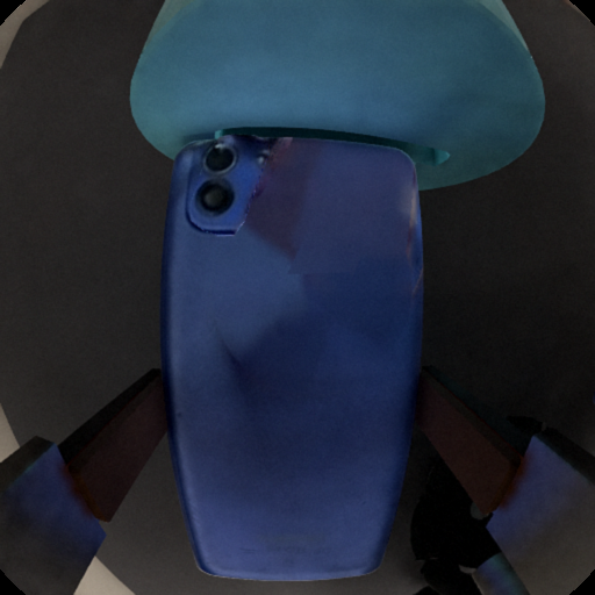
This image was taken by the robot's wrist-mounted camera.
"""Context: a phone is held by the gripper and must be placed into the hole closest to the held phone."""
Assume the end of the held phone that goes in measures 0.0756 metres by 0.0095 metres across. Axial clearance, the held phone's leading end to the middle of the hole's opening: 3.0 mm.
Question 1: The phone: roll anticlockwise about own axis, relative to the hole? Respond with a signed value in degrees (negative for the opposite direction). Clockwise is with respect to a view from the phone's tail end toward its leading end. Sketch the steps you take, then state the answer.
Across its leading end, its midline runs from (188, 144) to (402, 151)
Matched to the hole, that would run from (187, 143) to (401, 151)
So it's rolled about 0°
Answer: 0
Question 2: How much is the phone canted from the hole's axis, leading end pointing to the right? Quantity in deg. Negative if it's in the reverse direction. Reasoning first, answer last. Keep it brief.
Leading end at (296, 140)
50 mm back along its center line: (292, 304)
If it were straight, that would be at (290, 303)
The difference has a component of 3.7 px to the right
At about 3.58 px/mm, that's 3.7 / 3.58 = 1.0 mm
Its tail end leans asin(1.0 / 50) = 1° that way, so its leading end points to the left
Answer: -1
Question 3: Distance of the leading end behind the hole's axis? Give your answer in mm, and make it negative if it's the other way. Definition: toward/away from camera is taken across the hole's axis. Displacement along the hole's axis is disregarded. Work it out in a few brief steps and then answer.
Leading end at (296, 140), hole at (338, 141)
Gap along the axis ≈ 3.0 mm
Pushed straight in, it lands at (296, 132)
Its miss has a component of 8.3 px toward the viewer
Scale that way ≈ 1.4 px/mm
Offset = 8.3 / 1.4 = 5.9 mm
Answer: -5.9
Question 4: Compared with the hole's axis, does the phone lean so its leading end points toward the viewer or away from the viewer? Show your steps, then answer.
If it were straight, the phone would be seen about 63° from end-on
It's seen about 56° from end-on
Its tail end leans 63 - 56 = 7° toward the viewer, so its leading end points away from the viewer
Answer: Away
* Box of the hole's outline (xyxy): [215, 126, 447, 165]
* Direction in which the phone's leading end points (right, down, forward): [0.02, -1.00, 0.02]
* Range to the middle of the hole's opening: 9.6 cm
